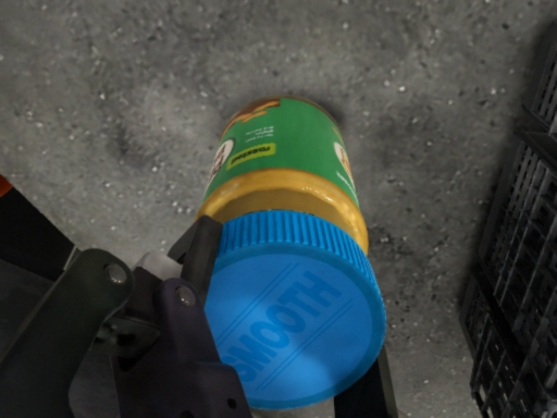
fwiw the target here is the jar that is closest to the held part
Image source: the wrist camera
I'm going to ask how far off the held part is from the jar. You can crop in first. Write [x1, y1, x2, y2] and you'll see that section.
[70, 88, 400, 418]
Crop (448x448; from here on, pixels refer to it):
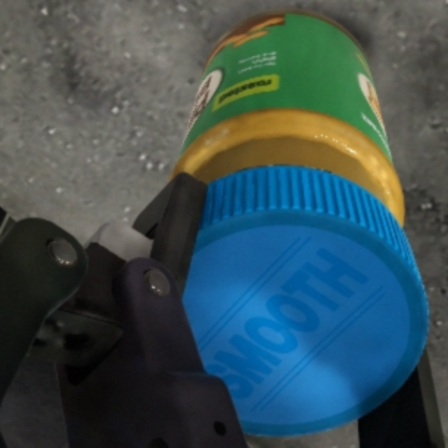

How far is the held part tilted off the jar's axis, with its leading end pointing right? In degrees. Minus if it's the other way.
-2

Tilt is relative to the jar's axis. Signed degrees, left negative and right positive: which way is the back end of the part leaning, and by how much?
+2°

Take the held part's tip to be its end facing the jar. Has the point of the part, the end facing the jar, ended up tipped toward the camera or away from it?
Away from it

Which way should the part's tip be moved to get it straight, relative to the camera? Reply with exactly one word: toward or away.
toward

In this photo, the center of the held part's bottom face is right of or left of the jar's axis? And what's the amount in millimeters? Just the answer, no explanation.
Left, 0.4 mm

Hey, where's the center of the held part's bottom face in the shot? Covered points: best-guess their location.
(281, 282)

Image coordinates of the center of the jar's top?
(282, 266)

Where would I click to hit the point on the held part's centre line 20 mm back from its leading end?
(282, 332)

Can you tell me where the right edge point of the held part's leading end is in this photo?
(412, 282)

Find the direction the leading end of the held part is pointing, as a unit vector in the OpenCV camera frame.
[-0.03, -0.46, 0.89]

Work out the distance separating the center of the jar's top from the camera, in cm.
19.3 cm

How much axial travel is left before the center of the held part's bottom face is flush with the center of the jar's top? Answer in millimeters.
7.2 mm

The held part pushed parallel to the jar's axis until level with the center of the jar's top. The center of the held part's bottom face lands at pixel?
(281, 265)
